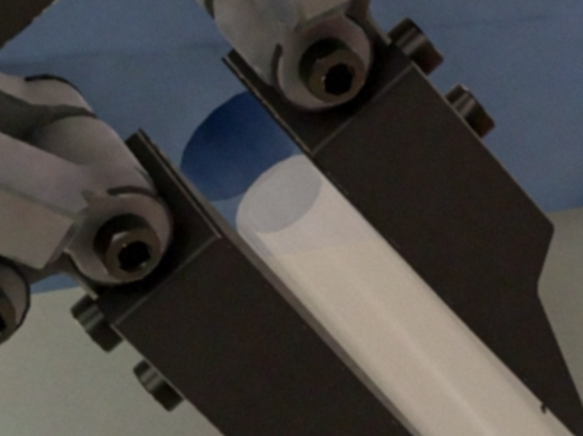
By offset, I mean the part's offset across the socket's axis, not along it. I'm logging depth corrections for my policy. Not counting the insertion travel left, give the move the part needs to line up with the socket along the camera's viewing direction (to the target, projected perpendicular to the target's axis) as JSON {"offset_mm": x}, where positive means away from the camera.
{"offset_mm": 7}
